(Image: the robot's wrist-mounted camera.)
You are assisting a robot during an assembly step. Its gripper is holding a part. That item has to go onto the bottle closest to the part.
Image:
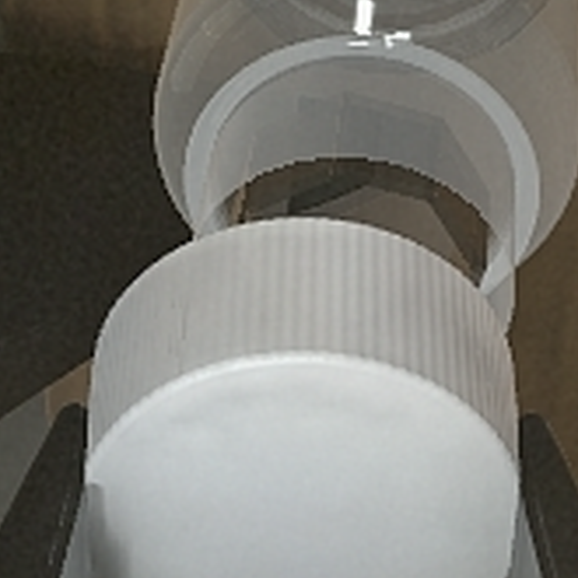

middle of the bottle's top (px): (352, 277)
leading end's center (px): (303, 384)
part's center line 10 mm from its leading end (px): (302, 461)
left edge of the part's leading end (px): (92, 371)
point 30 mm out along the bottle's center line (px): (331, 488)
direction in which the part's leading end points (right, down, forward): [-0.02, -0.64, 0.77]
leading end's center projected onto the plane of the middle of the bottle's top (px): (322, 231)
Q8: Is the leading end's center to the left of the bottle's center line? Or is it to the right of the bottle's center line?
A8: left
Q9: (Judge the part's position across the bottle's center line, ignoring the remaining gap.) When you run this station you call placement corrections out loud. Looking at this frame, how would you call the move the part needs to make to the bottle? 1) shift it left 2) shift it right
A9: 2
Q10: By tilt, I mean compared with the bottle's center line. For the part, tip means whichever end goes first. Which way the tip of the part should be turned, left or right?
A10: It should be turned to the right.
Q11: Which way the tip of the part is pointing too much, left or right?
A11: It points too much to the left.
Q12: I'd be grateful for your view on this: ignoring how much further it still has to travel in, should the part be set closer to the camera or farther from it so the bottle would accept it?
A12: farther
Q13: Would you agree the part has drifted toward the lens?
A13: Yes
